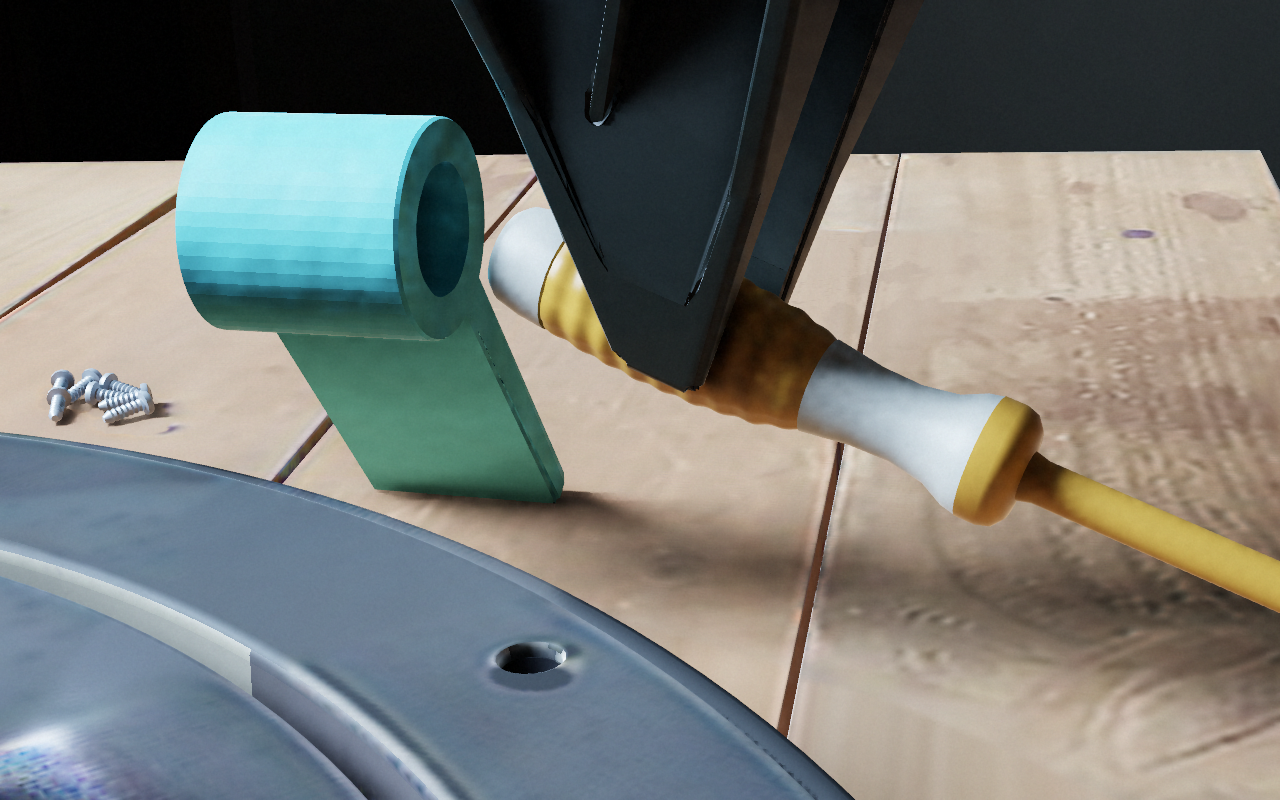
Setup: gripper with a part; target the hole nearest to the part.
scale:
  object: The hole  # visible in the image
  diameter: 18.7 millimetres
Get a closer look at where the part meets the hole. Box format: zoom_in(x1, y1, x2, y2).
zoom_in(280, 0, 1060, 780)
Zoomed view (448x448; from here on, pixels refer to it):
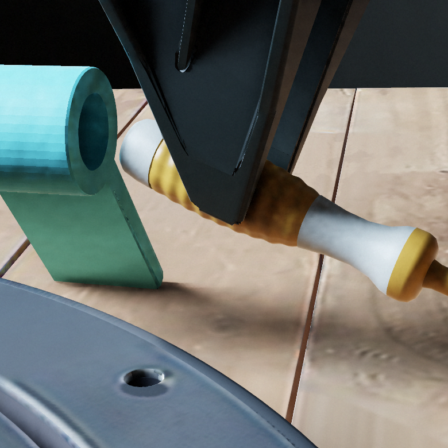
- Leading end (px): (129,142)
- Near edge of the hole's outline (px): (78,130)
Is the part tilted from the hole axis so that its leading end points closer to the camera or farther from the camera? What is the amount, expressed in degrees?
Farther, 3°
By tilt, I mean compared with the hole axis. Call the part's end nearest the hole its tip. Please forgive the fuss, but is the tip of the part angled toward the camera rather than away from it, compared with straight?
No
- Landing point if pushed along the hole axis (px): (92,141)
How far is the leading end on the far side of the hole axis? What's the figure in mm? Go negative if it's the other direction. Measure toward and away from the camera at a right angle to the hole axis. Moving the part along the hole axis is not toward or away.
-0.6
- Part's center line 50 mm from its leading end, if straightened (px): (336,150)
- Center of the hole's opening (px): (93,131)
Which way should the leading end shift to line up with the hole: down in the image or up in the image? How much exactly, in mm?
Up, 2.3 mm
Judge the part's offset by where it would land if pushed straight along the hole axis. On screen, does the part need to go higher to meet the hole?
Yes
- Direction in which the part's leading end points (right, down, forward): [-0.87, -0.39, 0.31]
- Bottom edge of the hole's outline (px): (92,170)
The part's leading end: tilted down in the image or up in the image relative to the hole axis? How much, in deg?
Up, 20°
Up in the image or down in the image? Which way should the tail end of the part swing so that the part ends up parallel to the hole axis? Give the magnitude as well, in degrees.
Up, 20°
